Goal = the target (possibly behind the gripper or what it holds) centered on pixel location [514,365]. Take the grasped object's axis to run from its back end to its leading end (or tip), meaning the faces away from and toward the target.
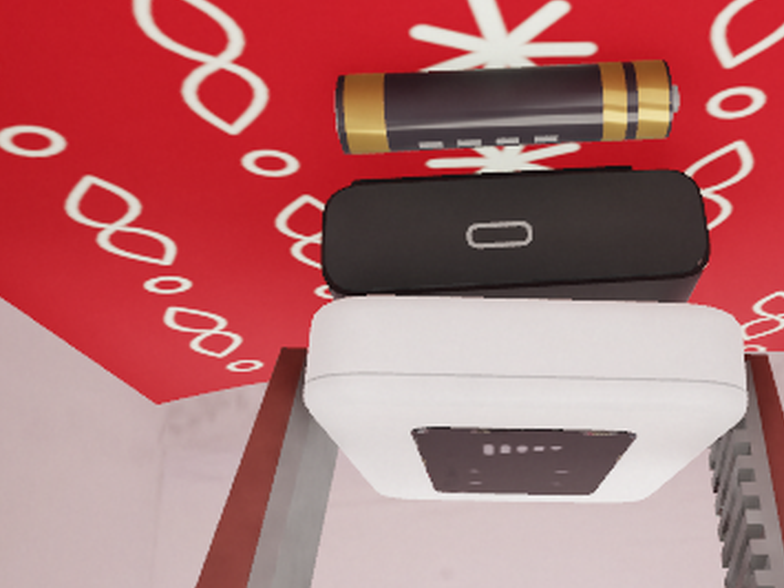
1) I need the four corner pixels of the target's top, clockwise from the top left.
x=330, y=295, x=700, y=277, x=632, y=410, x=392, y=423
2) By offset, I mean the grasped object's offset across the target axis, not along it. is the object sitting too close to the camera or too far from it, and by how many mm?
too close to the camera, 3.4 mm
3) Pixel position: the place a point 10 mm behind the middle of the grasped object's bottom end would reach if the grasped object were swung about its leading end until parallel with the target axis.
x=523, y=442
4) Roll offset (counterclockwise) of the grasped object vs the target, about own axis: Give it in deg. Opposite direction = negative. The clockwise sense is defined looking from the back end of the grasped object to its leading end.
-1
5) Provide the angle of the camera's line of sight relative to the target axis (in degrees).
74
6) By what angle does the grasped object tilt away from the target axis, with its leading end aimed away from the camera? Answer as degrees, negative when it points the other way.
-1
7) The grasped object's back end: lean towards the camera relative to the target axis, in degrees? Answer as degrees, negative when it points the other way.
-1
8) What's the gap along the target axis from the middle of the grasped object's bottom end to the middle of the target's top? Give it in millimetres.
4.6 mm
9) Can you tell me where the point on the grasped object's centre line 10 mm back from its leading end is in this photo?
x=519, y=443
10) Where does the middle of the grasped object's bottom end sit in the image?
x=520, y=385
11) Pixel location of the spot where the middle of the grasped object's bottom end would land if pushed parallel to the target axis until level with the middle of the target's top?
x=518, y=359
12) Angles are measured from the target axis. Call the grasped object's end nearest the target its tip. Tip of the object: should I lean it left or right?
Left.
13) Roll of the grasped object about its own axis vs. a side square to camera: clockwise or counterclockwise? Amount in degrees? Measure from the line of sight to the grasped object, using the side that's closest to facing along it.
1° clockwise
